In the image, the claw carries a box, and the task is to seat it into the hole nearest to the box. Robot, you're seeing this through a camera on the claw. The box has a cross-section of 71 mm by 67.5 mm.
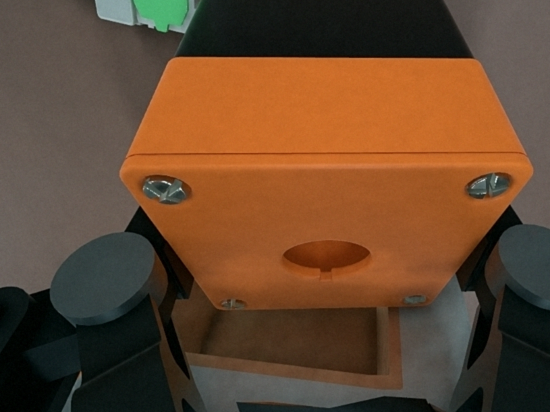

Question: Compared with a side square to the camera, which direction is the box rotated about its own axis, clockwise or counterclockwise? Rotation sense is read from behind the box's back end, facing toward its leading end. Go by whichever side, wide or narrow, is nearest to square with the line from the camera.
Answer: counterclockwise
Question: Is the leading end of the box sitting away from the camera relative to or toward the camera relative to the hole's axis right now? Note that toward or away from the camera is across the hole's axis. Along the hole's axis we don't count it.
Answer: away
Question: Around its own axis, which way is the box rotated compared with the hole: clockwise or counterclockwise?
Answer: counterclockwise
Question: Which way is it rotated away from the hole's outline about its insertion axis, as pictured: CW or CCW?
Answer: CCW
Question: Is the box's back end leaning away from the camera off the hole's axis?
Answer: no
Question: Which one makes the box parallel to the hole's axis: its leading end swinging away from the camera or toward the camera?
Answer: toward
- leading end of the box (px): (322, 220)
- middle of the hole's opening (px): (289, 267)
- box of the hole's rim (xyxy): [147, 199, 389, 379]
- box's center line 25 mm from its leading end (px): (323, 183)
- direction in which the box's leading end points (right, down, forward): [-0.03, 0.64, 0.77]
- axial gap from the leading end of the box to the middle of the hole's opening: 10.0 mm
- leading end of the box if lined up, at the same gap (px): (288, 248)
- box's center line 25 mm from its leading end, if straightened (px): (323, 168)
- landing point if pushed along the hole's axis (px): (322, 238)
